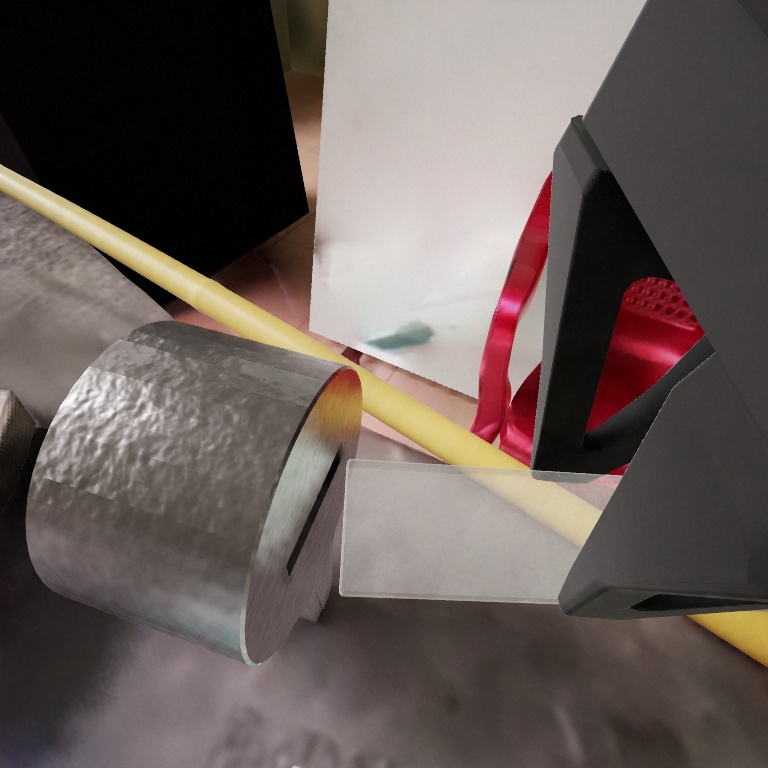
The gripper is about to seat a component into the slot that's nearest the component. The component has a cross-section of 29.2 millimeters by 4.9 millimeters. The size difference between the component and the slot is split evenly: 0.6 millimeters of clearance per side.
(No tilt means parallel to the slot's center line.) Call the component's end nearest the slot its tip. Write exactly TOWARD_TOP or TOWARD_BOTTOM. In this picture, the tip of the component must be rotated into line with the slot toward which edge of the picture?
TOWARD_TOP
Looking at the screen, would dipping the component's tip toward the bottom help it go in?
No
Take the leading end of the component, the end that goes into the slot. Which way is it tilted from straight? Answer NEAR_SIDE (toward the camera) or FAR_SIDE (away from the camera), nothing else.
NEAR_SIDE
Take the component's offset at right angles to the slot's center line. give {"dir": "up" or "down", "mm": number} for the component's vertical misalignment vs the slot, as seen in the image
{"dir": "down", "mm": 1.5}
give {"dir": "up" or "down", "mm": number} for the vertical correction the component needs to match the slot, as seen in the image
{"dir": "up", "mm": 1.5}
